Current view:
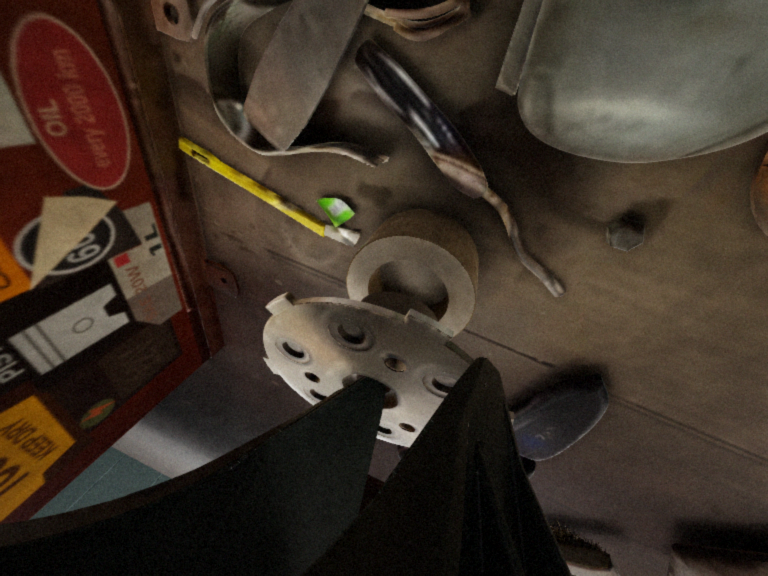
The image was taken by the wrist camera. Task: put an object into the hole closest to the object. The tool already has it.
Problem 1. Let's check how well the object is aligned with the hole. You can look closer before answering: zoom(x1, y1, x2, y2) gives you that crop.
zoom(340, 220, 560, 440)
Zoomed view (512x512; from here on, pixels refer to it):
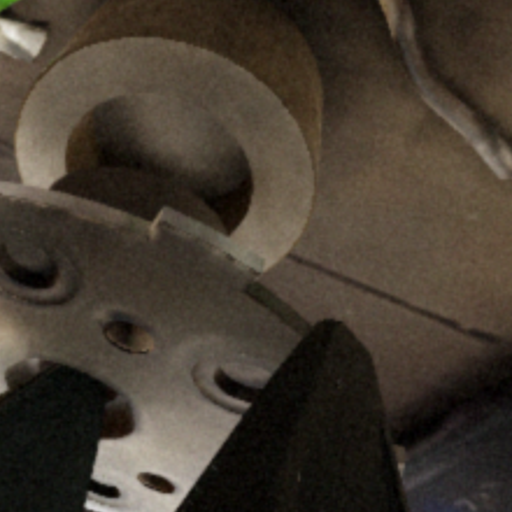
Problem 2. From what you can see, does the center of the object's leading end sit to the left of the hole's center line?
No
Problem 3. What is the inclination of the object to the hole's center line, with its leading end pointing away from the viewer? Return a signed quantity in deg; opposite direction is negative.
-7.2
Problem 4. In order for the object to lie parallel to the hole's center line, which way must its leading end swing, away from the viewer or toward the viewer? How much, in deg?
Away, 7.2°
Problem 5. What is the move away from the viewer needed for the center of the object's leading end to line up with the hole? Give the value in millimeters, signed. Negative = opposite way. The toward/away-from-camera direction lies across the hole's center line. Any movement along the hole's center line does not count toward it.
+0.9
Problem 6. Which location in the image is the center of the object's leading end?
[133, 240]
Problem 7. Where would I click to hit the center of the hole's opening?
[154, 179]
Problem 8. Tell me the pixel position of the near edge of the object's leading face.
[161, 174]
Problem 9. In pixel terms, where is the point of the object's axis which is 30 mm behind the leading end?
[90, 346]
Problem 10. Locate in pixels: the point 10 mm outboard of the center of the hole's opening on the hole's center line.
[145, 200]
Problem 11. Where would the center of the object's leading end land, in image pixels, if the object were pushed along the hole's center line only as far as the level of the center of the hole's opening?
[159, 178]
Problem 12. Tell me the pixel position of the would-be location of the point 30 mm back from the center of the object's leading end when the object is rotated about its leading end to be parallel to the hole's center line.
[93, 336]
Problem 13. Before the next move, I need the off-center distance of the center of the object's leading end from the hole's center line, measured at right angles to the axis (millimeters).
1.3 mm
